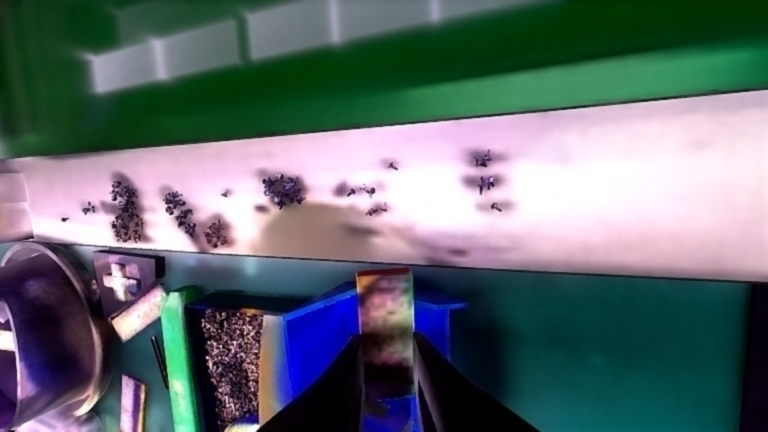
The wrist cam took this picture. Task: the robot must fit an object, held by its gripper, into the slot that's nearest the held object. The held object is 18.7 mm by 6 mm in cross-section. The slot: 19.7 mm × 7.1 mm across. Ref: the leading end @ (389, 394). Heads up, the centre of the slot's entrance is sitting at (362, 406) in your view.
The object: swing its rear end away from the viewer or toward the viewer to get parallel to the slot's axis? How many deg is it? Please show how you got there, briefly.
Leading end at (389, 394)
30 mm back along its center line: (386, 318)
If it were straight, that would be at (388, 315)
The difference has a component of 2.6 px toward the viewer
At about 1.27 px/mm, that's 2.6 / 1.27 = 2.0 mm
Its rear end leans asin(2.0 / 30) = 4° that way, so its leading end points away from the viewer
Final answer: Away, 4°

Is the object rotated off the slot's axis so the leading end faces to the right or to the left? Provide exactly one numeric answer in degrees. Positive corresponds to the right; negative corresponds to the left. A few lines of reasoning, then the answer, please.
Leading end at (389, 394)
30 mm back along its center line: (386, 318)
If it were straight, that would be at (388, 315)
The difference has a component of 2.4 px to the left
At about 2.86 px/mm, that's 2.4 / 2.86 = 0.8 mm
Its rear end leans asin(0.8 / 30) = 2° that way, so its leading end points to the right
Final answer: 2

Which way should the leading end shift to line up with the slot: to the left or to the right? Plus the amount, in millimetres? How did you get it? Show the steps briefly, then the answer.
Leading end at (389, 394), slot at (362, 406)
Gap along the axis ≈ 8.3 mm
Pushed straight in, it lands at (389, 415)
Its miss has a component of 26.9 px to the right
Scale that way ≈ 2.67 px/mm
Offset = 26.9 / 2.67 = 10.1 mm
Final answer: Left, 10.1 mm

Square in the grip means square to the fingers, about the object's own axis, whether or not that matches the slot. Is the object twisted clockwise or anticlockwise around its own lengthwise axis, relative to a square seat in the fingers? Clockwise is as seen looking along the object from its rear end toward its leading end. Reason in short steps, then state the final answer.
Across its leading end, its midline runs from (363, 397) to (414, 391)
Square in the fingers, that would run from (363, 395) to (415, 393)
So it's rolled about 6° anticlockwise
Final answer: Anticlockwise

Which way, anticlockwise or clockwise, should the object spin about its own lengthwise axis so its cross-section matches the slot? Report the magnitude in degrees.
Clockwise, 24°

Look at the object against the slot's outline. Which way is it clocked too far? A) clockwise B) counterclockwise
B

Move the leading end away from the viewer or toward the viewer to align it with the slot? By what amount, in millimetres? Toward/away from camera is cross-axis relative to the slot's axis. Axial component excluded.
Away, 5.0 mm

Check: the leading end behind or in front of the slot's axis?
In front

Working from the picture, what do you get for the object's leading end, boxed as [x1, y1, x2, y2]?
[363, 385, 416, 403]

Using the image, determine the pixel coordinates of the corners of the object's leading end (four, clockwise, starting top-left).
(363, 391), (412, 385), (416, 397), (364, 403)

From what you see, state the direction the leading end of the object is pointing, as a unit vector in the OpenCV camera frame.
[0.04, 0.98, 0.19]

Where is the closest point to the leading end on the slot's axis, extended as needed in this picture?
(362, 386)
